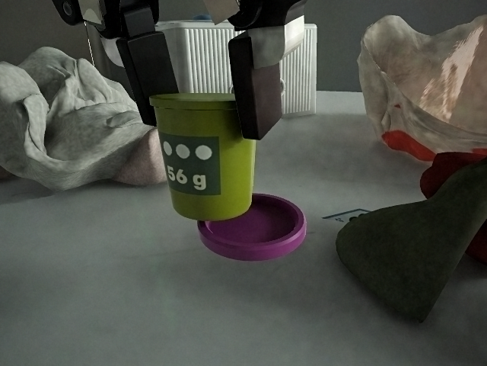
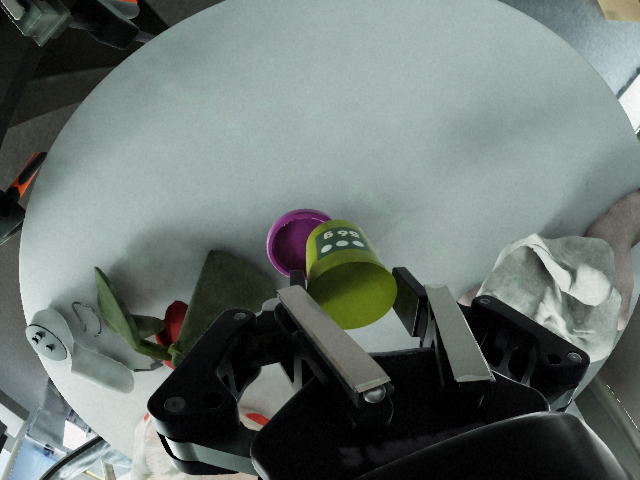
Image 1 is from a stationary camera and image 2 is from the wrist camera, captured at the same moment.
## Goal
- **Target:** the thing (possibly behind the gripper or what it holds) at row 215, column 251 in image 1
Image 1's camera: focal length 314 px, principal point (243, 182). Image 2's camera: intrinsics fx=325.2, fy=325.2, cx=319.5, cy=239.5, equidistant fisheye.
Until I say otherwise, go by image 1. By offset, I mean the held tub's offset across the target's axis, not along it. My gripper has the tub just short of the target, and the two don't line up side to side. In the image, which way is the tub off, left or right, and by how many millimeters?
Left, 18.0 mm

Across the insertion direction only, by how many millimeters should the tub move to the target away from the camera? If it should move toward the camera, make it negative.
-6.3 mm

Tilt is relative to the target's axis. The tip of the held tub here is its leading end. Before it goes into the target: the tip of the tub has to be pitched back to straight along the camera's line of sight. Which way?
Away from the lens

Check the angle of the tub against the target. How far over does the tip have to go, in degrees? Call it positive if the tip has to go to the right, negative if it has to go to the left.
+2°

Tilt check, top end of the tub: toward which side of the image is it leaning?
Right
